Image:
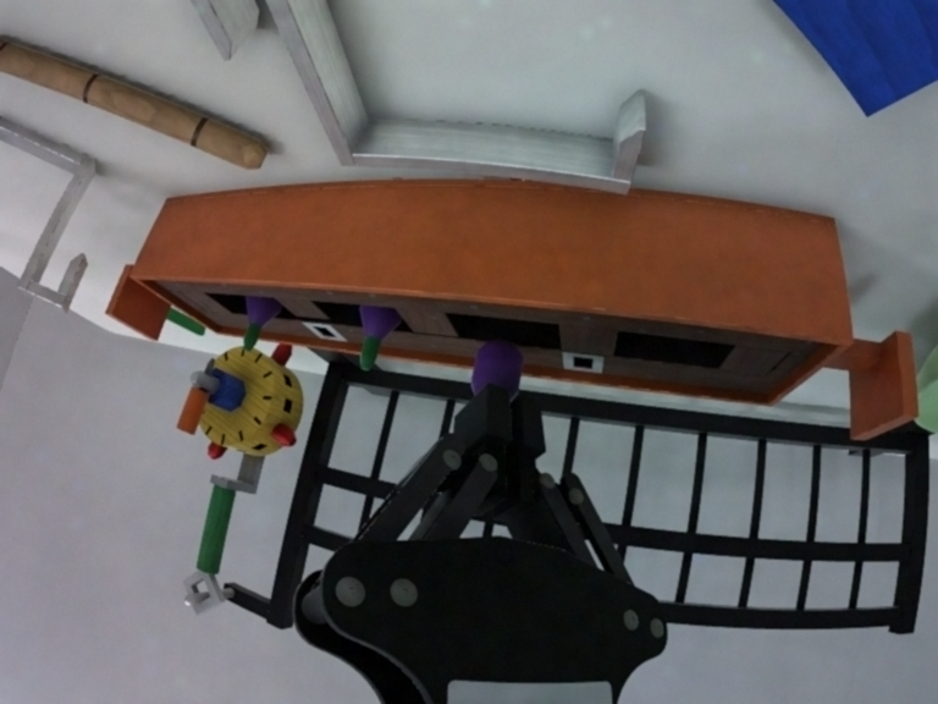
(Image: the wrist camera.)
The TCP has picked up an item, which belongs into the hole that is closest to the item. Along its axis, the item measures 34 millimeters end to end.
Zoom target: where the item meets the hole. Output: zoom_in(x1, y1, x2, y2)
zoom_in(410, 270, 620, 480)
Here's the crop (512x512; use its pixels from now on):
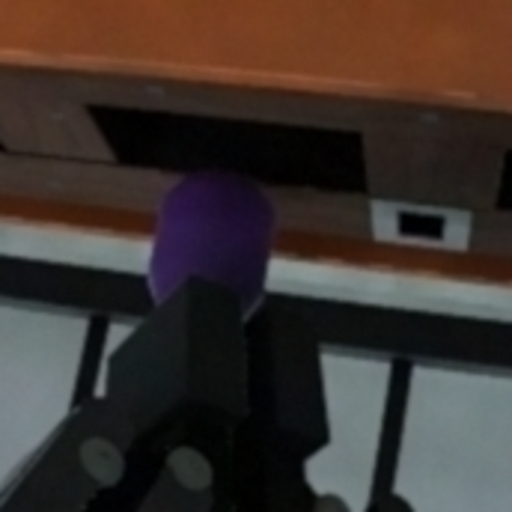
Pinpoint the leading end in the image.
(224, 187)
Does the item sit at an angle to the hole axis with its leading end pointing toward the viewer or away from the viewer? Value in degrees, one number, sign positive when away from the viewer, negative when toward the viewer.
7
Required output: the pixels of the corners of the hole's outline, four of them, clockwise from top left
(73, 101), (363, 131), (370, 198), (114, 168)
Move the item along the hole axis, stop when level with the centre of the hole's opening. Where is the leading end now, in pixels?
(229, 160)
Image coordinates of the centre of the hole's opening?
(227, 151)
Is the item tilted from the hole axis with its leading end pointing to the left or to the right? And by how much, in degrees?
0°
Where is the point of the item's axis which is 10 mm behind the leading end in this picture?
(211, 255)
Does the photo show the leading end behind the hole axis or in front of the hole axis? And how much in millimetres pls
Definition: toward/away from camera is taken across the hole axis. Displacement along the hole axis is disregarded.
behind, 3.1 mm
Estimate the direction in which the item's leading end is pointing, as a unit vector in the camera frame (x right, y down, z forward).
[0.20, -0.88, 0.43]
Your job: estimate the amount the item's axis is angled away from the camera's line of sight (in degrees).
63°
